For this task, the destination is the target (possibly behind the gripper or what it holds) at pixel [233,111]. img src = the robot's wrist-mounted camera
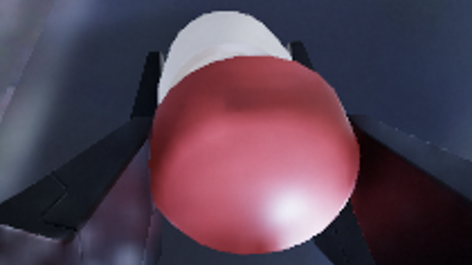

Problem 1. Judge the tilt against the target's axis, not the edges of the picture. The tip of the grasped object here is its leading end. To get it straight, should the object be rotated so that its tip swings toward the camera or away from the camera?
Away from the camera
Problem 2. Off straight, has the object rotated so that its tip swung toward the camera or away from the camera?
Toward the camera
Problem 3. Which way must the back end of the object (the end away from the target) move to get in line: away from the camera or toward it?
Toward it
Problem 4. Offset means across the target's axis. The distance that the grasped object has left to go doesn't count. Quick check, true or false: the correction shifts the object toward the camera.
True
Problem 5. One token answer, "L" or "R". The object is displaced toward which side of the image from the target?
R
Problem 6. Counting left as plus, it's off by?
-2 mm
